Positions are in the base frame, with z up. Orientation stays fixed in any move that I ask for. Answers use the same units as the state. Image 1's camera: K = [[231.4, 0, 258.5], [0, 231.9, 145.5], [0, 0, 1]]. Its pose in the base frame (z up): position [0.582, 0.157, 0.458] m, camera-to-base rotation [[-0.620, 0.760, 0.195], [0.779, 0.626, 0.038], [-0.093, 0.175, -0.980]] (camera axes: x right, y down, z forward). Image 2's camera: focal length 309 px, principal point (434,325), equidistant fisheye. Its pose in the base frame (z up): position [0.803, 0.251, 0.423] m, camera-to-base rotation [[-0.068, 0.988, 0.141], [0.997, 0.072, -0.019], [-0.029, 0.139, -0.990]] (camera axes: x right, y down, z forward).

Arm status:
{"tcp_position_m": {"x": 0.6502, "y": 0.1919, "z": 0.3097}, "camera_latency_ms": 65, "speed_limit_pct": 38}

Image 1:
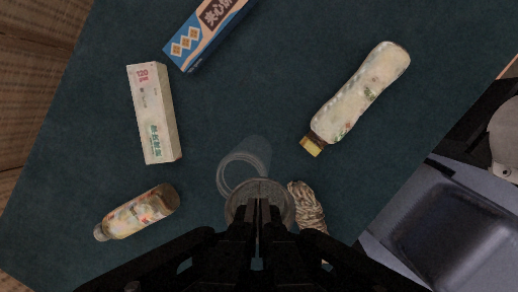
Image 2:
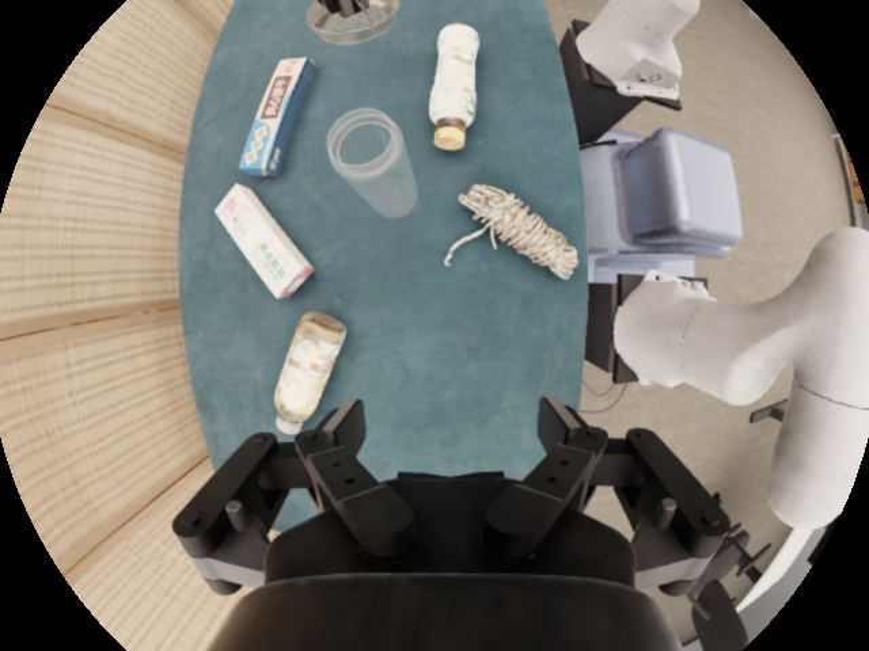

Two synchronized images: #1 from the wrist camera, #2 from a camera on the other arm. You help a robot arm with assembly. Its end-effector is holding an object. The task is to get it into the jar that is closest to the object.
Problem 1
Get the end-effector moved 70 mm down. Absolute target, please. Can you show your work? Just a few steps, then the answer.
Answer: Now at {"x": 0.6502, "y": 0.1919, "z": 0.3097}
Move by {"x": 0.0000, "y": 0.0000, "z": -0.0700}
x: 0.6502 + 0.0000 = 0.6502
y: 0.1919 + 0.0000 = 0.1919
z: 0.3097 - 0.0700 = 0.2397
So: {"x": 0.6502, "y": 0.1919, "z": 0.2397}
